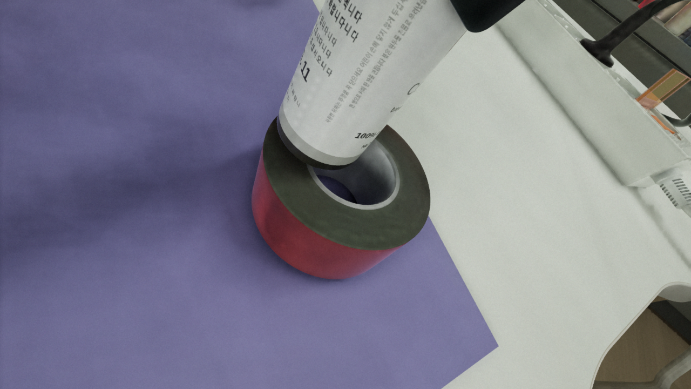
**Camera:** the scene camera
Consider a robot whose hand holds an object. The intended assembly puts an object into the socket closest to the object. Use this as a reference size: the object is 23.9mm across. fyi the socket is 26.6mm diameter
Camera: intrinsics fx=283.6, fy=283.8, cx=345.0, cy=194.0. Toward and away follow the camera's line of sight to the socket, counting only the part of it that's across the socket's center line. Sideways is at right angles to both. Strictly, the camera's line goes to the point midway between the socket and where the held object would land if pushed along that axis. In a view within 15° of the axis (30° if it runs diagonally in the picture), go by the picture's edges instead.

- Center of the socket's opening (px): [355, 163]
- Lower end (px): [318, 136]
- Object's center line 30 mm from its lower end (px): [380, 37]
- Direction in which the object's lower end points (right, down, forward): [-0.47, 0.49, 0.73]
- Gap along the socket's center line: 3.1 mm
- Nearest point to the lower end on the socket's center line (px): [359, 157]
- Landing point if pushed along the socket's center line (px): [314, 144]
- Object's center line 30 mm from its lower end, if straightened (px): [368, 31]
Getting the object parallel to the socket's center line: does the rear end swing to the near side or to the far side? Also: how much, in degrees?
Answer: Near side, 2 deg
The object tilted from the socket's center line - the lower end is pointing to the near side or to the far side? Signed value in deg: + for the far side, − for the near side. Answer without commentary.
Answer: -2
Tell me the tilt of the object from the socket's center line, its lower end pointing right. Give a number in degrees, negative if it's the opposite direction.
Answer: -4
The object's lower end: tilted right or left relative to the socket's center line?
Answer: Left
